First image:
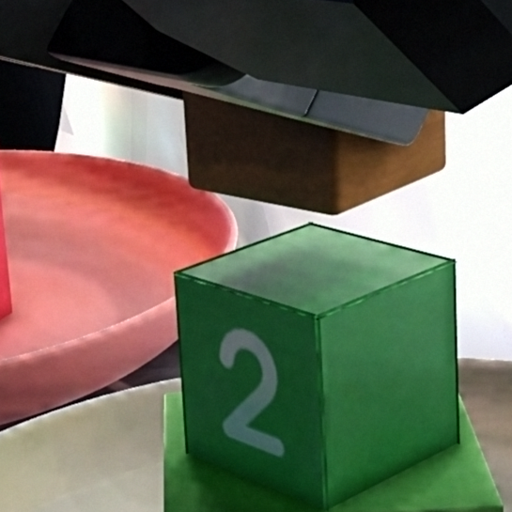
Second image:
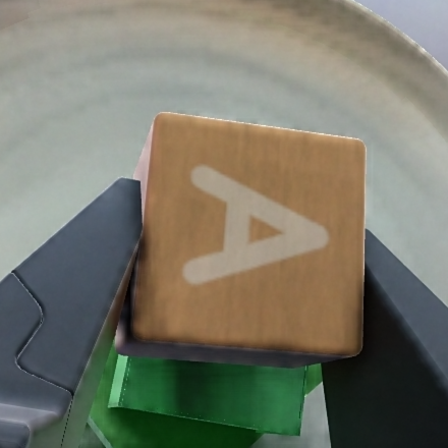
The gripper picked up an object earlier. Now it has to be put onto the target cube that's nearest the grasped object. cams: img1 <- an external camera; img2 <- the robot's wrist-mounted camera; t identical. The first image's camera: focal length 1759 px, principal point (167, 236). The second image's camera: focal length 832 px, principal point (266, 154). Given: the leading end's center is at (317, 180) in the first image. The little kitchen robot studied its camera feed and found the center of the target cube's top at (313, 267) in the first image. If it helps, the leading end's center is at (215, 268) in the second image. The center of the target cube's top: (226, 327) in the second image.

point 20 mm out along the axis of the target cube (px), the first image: (307, 140)
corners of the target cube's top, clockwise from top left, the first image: (169, 274), (310, 223), (459, 260), (317, 319)
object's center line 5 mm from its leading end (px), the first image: (316, 149)
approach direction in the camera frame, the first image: [0.07, 0.95, 0.31]
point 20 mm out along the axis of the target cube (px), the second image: (253, 313)
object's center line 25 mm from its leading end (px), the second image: (251, 236)
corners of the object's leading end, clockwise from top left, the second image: (133, 170), (306, 191), (299, 369), (112, 355)
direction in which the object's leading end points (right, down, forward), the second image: [-0.25, 0.29, 0.92]
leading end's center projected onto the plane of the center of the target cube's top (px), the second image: (203, 279)
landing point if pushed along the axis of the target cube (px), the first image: (320, 248)
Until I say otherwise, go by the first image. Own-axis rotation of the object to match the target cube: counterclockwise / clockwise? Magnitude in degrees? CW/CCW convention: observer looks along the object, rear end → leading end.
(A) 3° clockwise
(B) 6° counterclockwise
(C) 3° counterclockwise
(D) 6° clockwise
D
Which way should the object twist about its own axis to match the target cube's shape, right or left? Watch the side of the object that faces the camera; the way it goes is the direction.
left
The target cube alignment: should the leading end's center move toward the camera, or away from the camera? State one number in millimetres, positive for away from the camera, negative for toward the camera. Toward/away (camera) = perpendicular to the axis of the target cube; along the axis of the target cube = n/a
-8.9
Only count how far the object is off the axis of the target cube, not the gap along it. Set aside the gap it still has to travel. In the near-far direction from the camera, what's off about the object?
It's too far from the camera.
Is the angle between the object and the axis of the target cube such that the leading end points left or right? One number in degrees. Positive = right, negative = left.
0
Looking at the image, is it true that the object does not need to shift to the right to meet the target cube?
Yes
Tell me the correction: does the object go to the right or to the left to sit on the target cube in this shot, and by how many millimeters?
To the left, 1.2 millimeters
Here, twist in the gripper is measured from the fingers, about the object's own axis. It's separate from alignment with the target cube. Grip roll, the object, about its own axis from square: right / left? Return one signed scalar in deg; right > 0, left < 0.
5
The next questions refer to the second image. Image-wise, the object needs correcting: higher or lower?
Lower
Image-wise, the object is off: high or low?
High
